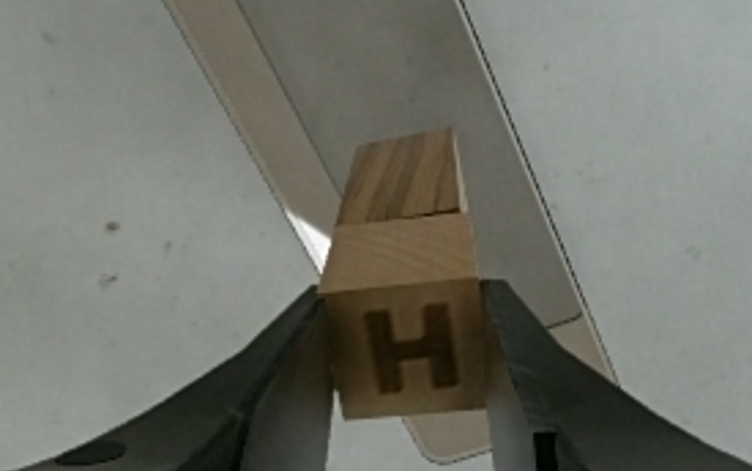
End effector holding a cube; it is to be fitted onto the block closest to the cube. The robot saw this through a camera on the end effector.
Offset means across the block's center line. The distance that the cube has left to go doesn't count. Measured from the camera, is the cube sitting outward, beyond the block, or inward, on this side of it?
Inward
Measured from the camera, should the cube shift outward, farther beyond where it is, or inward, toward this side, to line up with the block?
Outward
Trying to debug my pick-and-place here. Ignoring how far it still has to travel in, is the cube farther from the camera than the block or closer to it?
Closer
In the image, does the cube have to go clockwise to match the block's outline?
No.
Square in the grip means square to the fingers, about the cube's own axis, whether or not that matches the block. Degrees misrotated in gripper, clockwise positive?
-6°
